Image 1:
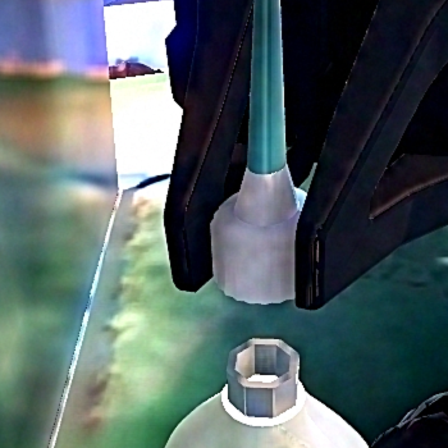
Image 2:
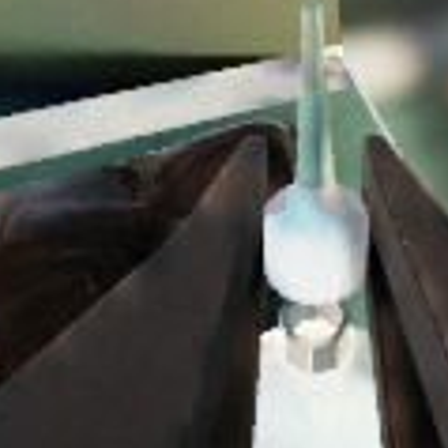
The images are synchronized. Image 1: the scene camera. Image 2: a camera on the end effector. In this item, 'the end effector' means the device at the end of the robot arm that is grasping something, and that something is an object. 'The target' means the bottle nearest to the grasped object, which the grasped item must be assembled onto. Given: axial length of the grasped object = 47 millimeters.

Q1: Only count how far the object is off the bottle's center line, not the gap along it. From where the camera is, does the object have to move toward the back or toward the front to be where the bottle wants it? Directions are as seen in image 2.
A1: back
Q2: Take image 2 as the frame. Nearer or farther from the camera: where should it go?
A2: farther
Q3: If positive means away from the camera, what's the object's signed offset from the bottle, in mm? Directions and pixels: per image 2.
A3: -2.7 mm
